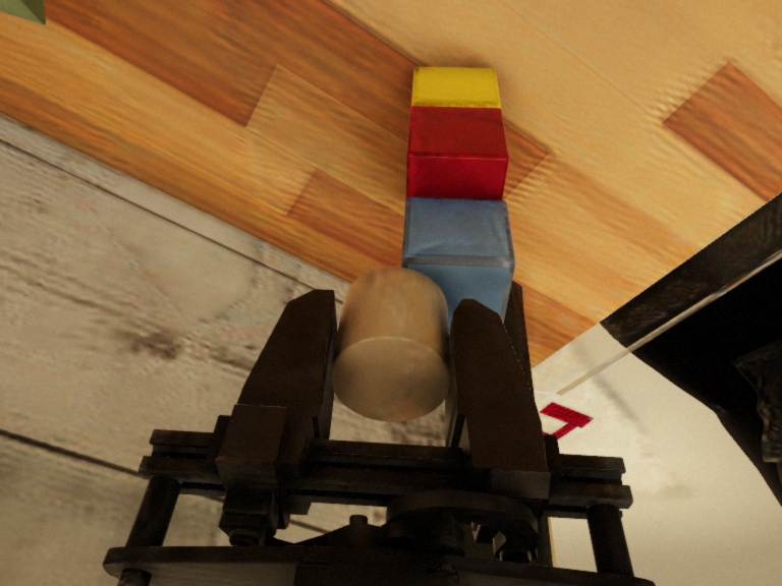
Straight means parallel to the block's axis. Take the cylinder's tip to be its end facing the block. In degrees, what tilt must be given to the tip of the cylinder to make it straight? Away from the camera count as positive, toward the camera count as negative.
-8°

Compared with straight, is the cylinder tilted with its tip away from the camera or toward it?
It's tilted with its tip away from the camera.

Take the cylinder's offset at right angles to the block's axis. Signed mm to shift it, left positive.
-16.6 mm

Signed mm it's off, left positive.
16.6 mm

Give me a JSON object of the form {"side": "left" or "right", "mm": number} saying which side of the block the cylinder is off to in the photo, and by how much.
{"side": "left", "mm": 16.6}

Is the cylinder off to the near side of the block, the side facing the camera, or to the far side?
far

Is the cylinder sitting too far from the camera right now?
Yes
